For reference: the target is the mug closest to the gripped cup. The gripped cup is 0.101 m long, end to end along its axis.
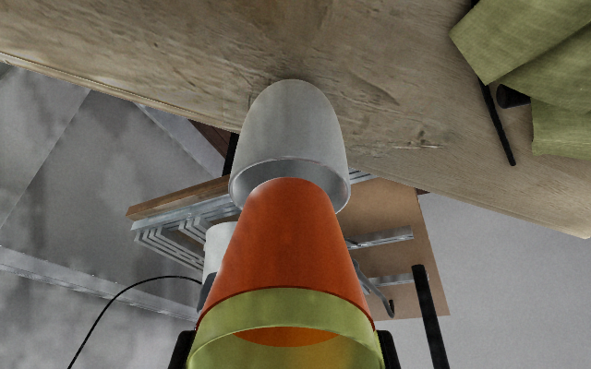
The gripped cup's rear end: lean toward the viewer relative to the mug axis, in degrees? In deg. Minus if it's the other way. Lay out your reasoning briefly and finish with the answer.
If it were straight, the gripped cup would be seen about 60° from end-on
It's seen about 40° from end-on
Its rear end leans 60 - 40 = 20° toward the viewer, so its leading end points away from the viewer
Final answer: 20
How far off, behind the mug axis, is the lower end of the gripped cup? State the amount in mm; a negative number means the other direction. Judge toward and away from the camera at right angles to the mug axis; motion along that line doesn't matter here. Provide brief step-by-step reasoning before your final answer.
Leading end at (288, 211), mug at (289, 196)
Gap along the axis ≈ 21.8 mm
Pushed straight in, it lands at (289, 185)
Its miss has a component of 11.2 px toward the viewer
Scale that way ≈ 0.75 px/mm
Offset = 11.2 / 0.75 = 14.9 mm
Final answer: -14.9
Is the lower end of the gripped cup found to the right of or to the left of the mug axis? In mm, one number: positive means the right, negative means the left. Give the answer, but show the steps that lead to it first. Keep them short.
Leading end at (288, 211), mug at (289, 196)
Gap along the axis ≈ 21.8 mm
Pushed straight in, it lands at (289, 185)
Its miss has a component of 0.5 px to the left
Scale that way ≈ 1.34 px/mm
Offset = 0.5 / 1.34 = 0.4 mm
Final answer: -0.4
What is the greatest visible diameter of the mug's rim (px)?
114
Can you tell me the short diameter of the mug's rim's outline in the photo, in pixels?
63
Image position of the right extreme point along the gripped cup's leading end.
(331, 212)
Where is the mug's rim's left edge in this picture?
(232, 194)
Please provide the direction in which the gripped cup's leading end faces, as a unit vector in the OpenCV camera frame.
[-0.01, -0.57, 0.82]
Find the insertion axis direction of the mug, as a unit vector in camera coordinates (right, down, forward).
[0.02, -0.81, 0.58]
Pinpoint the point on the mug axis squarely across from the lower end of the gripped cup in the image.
(288, 222)
